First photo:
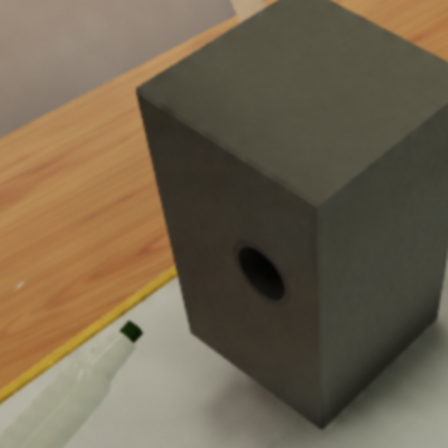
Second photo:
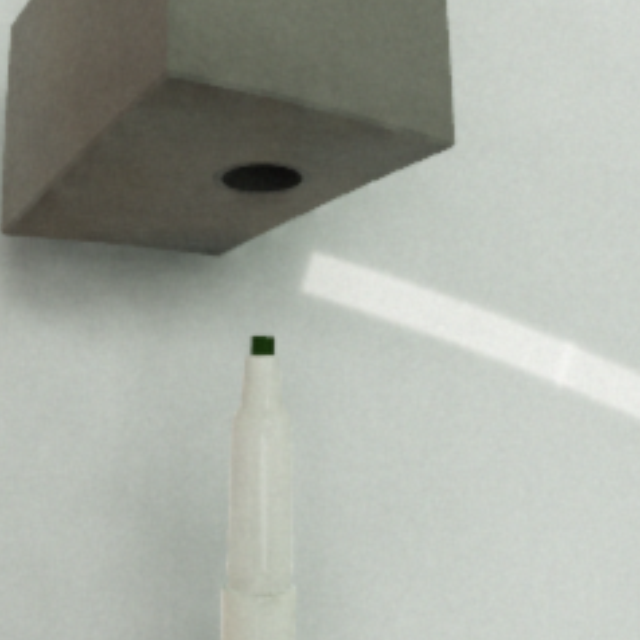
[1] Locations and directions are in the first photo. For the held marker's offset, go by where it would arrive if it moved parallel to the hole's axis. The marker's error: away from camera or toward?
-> Toward the camera.
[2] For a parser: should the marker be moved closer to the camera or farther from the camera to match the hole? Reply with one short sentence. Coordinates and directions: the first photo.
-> It should be moved farther from the camera.
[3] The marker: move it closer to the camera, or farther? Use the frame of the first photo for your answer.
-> Farther
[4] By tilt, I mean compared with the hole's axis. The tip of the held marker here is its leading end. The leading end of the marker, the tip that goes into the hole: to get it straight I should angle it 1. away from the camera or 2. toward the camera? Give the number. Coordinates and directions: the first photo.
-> 1
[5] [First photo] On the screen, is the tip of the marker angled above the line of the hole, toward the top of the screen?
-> Yes
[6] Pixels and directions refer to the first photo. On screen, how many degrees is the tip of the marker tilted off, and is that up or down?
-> 9°, up
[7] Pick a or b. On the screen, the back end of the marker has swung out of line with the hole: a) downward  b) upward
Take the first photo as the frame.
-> a
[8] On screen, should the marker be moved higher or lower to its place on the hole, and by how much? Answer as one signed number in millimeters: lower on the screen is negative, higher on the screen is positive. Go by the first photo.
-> -5.8 mm
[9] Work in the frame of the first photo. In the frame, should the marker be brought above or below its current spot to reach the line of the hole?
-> Below
